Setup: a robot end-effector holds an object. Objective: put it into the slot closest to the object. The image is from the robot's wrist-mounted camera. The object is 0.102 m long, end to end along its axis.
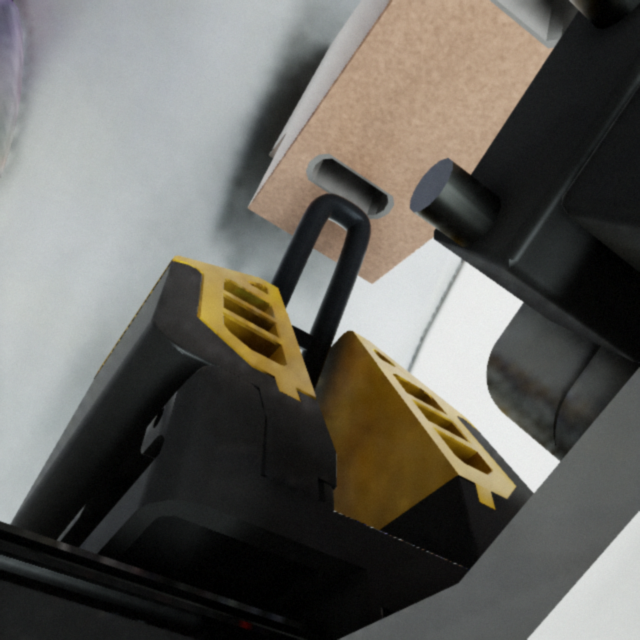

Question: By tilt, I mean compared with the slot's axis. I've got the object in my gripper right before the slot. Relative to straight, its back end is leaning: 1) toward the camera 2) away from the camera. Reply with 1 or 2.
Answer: 2
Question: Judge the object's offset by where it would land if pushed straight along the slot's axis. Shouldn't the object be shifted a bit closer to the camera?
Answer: Yes
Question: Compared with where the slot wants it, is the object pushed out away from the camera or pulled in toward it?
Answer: Pushed out
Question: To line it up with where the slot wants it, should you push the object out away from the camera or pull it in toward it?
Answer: Pull in
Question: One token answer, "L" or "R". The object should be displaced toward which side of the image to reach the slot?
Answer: L
